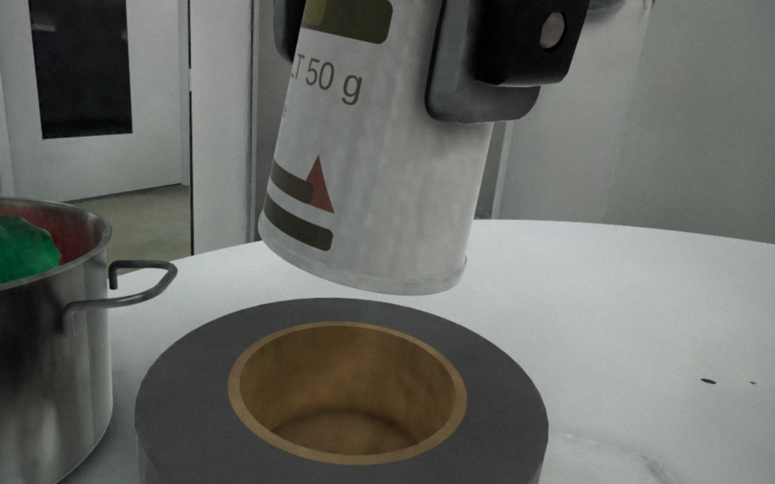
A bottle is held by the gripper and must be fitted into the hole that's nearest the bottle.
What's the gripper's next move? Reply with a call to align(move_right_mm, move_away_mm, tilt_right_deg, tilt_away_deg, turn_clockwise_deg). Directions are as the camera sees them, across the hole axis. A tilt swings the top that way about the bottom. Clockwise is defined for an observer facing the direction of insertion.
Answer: align(-0.3, -1.0, -8, 1, 0)
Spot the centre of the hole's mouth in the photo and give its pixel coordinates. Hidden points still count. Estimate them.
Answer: [349, 378]
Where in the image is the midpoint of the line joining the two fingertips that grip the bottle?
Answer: [392, 98]
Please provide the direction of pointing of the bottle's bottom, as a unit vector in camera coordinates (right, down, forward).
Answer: [-0.24, 0.92, 0.32]
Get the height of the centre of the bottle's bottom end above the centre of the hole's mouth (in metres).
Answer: 0.0319 m
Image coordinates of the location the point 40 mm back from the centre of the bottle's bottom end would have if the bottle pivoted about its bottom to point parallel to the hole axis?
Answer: [379, 43]
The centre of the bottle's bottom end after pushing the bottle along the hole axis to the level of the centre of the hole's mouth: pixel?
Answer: [350, 375]
